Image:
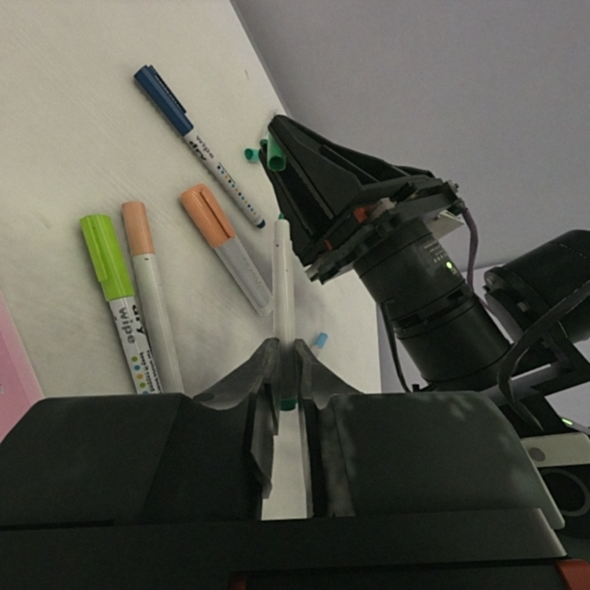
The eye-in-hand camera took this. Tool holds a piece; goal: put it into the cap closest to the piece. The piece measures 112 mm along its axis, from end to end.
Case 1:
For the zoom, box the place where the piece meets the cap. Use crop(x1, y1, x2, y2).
crop(180, 140, 350, 310)
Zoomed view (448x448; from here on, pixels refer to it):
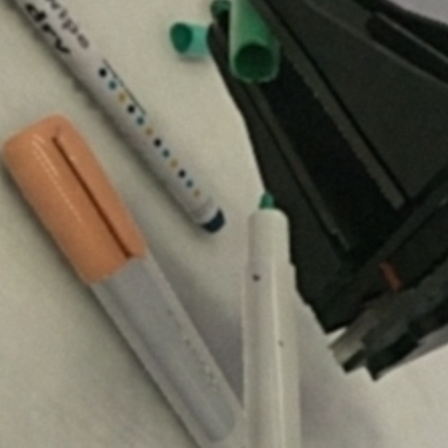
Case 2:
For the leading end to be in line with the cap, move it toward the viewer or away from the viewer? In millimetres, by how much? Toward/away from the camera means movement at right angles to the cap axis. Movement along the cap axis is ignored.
7.1 mm toward
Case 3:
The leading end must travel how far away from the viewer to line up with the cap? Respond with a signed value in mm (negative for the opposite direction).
-7.1
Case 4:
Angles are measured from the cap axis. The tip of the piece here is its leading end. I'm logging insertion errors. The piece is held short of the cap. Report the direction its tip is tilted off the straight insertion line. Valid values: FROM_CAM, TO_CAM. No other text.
TO_CAM
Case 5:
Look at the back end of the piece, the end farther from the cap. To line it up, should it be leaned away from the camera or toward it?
Toward it
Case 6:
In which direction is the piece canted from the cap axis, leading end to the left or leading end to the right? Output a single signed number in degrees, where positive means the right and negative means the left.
-1
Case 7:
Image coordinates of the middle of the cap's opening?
(254, 62)
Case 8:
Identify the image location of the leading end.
(265, 192)
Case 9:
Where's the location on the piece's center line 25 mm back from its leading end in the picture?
(268, 296)
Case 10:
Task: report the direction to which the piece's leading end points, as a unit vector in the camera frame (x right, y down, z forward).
[-0.04, -0.98, 0.18]
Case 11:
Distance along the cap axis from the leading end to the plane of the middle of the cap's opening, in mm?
35.0 mm
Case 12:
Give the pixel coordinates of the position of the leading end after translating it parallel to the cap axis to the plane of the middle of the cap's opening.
(264, 88)
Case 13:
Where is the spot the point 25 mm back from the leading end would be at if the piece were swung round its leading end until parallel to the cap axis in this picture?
(266, 280)
